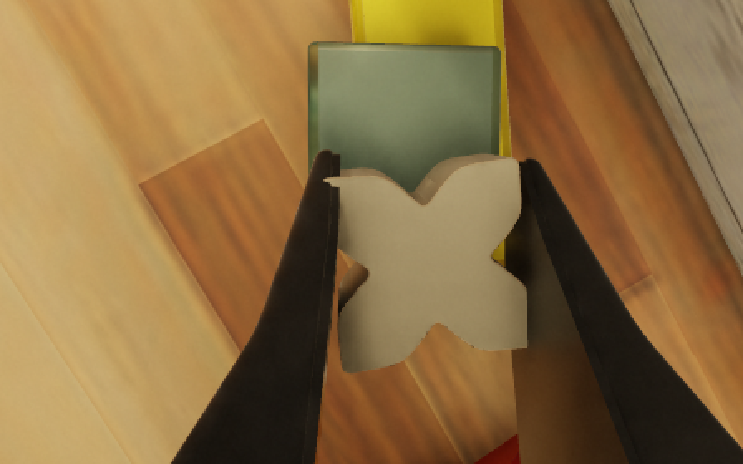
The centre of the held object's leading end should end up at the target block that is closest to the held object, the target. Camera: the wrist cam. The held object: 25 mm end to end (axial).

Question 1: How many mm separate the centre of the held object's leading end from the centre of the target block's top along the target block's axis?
Can't tell exactly from nearly end-on: about 0 to 9 mm. A look from the side would help.
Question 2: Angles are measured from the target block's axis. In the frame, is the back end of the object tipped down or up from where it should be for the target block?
up
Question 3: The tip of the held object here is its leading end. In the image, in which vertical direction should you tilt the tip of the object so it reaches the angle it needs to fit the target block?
Up
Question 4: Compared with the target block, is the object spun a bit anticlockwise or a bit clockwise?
anticlockwise
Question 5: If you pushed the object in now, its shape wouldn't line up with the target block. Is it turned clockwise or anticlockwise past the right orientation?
It's turned anticlockwise past it.
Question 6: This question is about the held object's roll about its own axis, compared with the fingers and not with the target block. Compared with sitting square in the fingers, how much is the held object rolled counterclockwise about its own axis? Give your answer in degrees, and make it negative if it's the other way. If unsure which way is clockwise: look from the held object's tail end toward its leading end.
9
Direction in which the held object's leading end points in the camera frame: [-0.17, -0.07, 0.98]
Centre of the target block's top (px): (406, 140)
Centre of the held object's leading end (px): (416, 242)
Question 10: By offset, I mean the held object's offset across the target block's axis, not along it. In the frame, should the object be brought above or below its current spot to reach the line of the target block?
Above
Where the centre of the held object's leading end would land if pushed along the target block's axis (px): (414, 237)
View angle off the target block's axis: 5°
